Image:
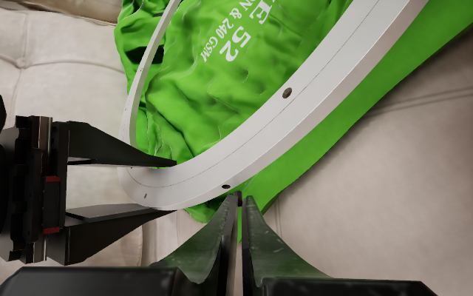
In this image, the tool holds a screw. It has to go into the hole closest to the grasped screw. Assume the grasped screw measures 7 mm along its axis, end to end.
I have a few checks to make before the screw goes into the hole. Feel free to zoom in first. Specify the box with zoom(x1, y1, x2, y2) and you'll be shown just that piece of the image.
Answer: zoom(180, 120, 280, 220)
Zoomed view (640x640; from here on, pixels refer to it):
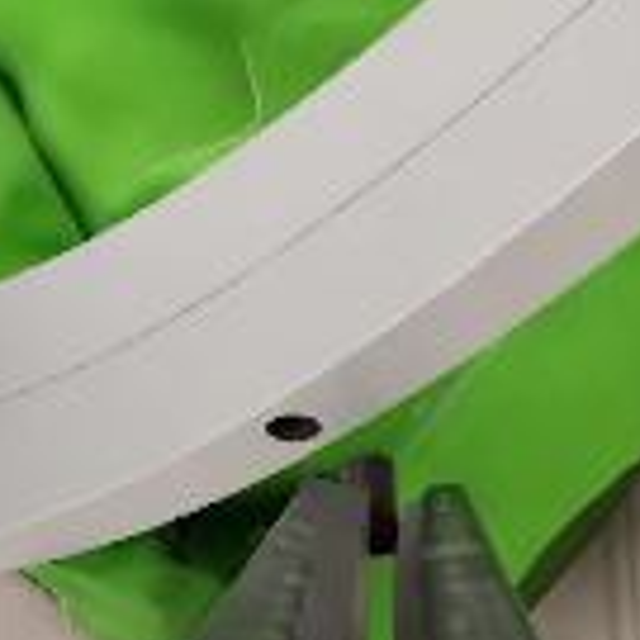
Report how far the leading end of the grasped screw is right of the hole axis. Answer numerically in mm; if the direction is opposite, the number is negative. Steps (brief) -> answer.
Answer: Leading end at (369, 468), hole at (293, 428)
Gap along the axis ≈ 1.8 mm
Pushed straight in, it lands at (369, 447)
Its miss has a component of 76.0 px right
Scale that way ≈ 12.6 px/mm
Offset = 76.0 / 12.6 = 6.0 mm
Final answer: 6.0
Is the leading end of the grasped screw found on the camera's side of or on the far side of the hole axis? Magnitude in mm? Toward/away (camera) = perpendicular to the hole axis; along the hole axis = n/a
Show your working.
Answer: Leading end at (369, 468), hole at (293, 428)
Gap along the axis ≈ 1.8 mm
Pushed straight in, it lands at (369, 447)
Its miss has a component of 19.5 px away from the camera
Scale that way ≈ 6.1 px/mm
Offset = 19.5 / 6.1 = 3.2 mm
Final answer: 3.2 mm to the far side
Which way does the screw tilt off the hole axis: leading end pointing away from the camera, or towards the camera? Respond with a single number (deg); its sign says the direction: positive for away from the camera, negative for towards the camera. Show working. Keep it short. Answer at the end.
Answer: If it were straight, the screw would be seen about 62° from end-on
It's seen about 57° from end-on
Its rear end leans 62 - 57 = 5° towards the camera, so its leading end points away from the camera
Final answer: 5
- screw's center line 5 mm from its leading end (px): (371, 522)
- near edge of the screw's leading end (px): (370, 453)
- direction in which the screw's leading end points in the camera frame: [-0.02, -0.75, 0.67]
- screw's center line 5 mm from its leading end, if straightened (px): (370, 525)
